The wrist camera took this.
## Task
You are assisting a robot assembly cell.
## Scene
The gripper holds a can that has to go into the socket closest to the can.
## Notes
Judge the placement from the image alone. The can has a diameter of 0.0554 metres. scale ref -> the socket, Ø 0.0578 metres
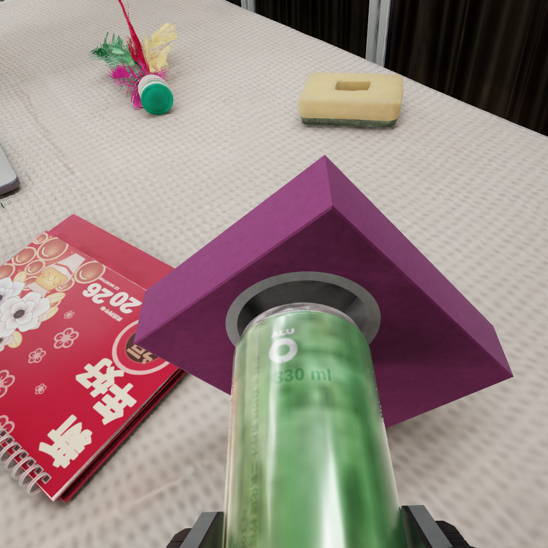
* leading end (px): (300, 343)
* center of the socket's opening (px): (302, 326)
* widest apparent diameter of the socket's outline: 132 px
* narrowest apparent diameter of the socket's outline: 83 px
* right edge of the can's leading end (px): (361, 340)
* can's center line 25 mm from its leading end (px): (303, 394)
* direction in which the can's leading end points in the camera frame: [-0.01, -0.67, 0.74]
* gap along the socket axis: 12.4 mm
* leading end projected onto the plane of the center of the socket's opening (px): (299, 320)
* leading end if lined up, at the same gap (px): (304, 349)
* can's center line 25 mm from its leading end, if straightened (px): (303, 396)
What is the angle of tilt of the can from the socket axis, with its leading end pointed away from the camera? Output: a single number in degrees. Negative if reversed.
3
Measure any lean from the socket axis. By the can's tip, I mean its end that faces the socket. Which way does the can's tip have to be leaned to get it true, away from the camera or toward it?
Toward
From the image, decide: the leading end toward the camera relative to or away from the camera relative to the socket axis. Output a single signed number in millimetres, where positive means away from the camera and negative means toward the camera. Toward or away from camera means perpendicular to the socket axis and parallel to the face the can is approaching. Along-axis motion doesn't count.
-3.8
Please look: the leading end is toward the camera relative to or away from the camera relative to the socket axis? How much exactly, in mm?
toward, 3.8 mm
